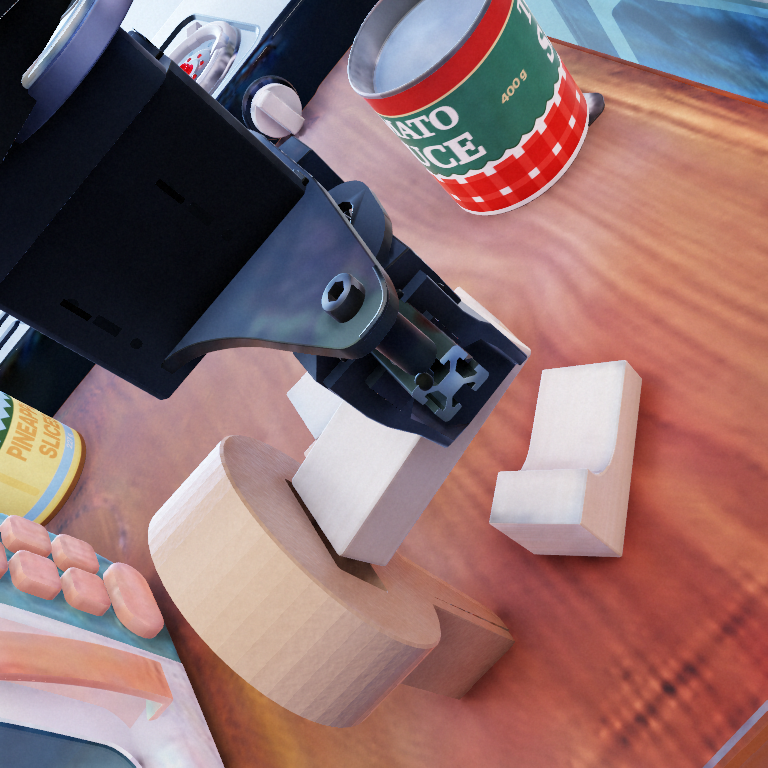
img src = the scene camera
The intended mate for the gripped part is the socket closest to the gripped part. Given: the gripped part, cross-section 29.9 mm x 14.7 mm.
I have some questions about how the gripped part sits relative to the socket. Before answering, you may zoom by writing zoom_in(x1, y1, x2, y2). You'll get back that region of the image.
zoom_in(220, 230, 630, 640)
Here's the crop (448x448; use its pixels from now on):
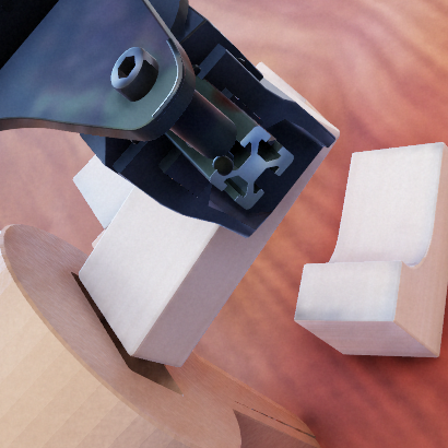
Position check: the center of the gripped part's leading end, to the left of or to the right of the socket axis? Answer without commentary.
left
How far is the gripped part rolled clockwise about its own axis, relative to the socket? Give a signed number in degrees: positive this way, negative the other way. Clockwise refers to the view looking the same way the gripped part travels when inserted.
+1
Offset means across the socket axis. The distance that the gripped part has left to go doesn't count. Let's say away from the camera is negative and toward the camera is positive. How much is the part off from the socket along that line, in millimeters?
+2 mm
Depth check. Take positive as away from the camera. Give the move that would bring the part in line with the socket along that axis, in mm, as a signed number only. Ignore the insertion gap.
+2
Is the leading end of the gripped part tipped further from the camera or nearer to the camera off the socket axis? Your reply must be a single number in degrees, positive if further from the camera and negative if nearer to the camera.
+7
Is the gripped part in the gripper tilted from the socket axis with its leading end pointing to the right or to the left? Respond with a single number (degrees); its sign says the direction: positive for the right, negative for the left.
+9
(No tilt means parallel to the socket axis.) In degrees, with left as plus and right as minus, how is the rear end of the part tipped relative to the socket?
+9°
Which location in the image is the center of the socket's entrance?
[125, 331]
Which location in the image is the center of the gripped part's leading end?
[126, 321]
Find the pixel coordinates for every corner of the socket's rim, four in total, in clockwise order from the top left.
[69, 270], [122, 300], [185, 396], [129, 369]
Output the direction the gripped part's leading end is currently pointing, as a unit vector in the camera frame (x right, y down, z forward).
[-0.53, 0.82, 0.20]
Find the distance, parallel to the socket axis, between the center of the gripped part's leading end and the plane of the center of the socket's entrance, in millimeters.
2 mm
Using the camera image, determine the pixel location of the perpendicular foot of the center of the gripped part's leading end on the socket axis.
[132, 324]
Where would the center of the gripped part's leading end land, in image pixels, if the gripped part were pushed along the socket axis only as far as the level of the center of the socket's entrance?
[119, 329]
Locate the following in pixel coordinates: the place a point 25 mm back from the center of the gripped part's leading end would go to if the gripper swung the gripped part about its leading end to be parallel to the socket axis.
[202, 239]
